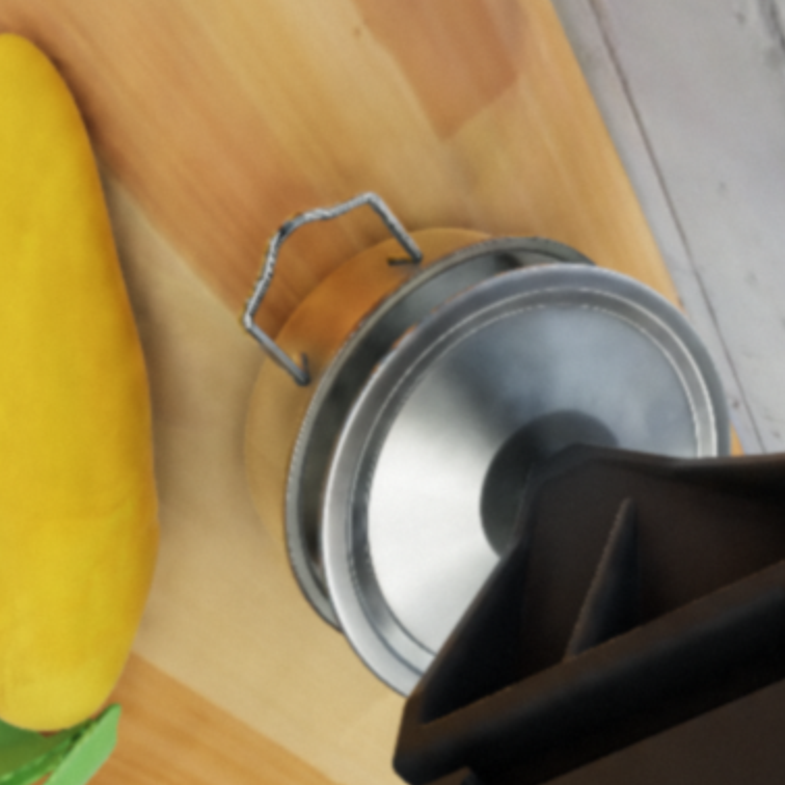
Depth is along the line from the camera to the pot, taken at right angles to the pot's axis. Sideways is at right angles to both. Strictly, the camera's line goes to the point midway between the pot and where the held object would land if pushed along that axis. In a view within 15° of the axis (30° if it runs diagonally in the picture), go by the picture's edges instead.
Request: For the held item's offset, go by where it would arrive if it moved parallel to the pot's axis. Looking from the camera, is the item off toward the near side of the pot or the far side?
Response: Far side
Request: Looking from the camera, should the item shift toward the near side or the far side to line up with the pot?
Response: Near side
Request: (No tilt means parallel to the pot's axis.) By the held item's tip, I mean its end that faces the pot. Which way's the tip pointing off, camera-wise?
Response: Away from the camera.
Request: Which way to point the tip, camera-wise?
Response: Toward the camera.
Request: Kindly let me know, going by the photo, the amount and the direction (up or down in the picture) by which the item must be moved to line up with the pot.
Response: Up, 1.3 mm
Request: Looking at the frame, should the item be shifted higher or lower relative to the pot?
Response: Higher
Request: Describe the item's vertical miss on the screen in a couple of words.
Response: Too far down
